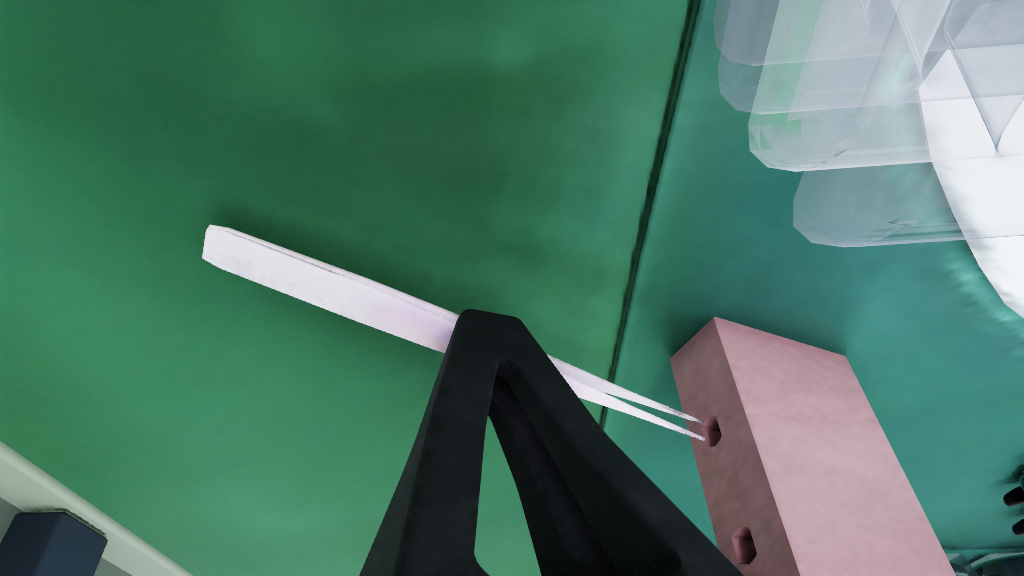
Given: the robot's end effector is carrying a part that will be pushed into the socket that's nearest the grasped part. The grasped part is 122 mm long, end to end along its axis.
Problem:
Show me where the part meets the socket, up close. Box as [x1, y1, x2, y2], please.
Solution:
[600, 350, 740, 490]
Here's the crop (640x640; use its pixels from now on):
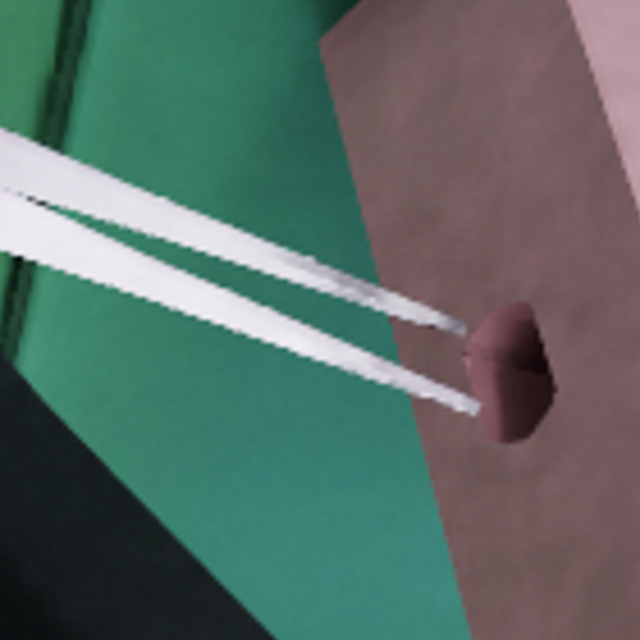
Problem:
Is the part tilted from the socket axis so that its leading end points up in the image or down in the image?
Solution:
Down
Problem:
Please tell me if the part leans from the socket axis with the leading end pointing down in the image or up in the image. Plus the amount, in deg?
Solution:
Down, 7°
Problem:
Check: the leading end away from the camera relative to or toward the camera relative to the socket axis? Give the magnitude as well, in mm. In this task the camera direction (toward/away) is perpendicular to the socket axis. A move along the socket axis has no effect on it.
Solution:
Away, 0.6 mm
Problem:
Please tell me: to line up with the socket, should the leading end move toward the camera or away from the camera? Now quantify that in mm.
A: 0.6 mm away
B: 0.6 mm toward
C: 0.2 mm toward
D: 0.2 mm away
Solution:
B
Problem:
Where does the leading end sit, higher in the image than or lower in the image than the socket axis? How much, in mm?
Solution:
Lower, 0.1 mm
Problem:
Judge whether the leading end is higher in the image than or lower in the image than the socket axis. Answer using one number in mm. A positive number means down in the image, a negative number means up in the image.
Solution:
0.1
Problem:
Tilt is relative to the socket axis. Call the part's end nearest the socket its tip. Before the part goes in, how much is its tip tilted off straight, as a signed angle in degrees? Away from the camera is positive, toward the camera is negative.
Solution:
-4°
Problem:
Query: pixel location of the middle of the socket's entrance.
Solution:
(509, 374)
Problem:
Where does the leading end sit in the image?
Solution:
(468, 367)
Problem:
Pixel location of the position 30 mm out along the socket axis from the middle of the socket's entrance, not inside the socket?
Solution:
(39, 267)
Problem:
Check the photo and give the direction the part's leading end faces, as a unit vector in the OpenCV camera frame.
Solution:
[0.90, 0.37, 0.24]
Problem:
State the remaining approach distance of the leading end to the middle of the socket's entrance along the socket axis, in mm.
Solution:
2.2 mm
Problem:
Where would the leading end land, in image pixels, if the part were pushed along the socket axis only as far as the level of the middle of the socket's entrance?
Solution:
(501, 375)
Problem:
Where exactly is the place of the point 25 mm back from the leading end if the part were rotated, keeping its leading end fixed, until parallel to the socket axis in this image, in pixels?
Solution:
(78, 279)
